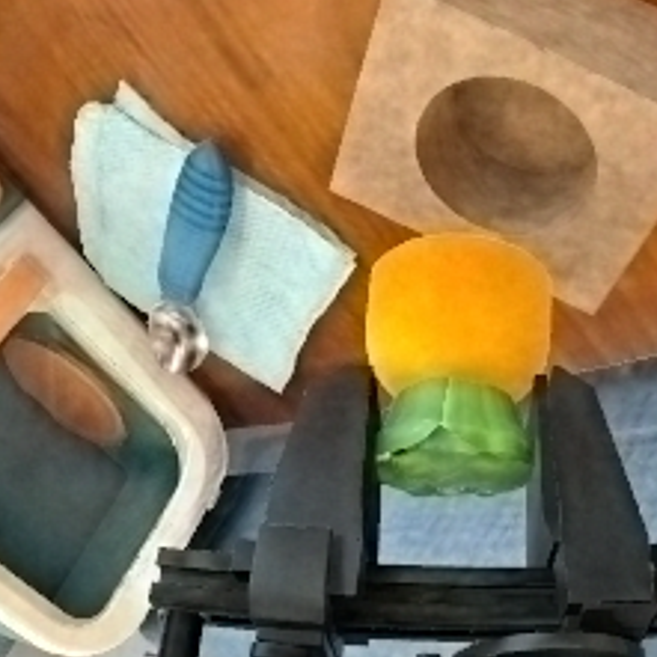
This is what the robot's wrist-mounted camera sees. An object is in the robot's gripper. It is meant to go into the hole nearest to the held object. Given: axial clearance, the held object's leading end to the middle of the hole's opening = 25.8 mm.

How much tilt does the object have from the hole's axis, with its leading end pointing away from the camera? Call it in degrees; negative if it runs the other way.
-13

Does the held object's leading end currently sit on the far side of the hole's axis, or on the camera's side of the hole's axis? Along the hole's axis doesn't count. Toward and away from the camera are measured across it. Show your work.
Leading end at (461, 278), hole at (503, 160)
Gap along the axis ≈ 25.8 mm
Pushed straight in, it lands at (496, 205)
Its miss has a component of 43.4 px away from the camera
Scale that way ≈ 3.48 px/mm
Offset = 43.4 / 3.48 = 12.5 mm
=> Far side

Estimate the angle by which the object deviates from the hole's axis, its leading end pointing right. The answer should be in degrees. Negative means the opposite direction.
-19
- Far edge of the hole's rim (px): (473, 224)
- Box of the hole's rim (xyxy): [414, 75, 597, 235]
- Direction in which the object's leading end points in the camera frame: [0.05, -0.87, 0.50]
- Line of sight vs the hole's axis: 37°
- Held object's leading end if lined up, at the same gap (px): (468, 232)
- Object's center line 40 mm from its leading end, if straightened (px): (389, 428)
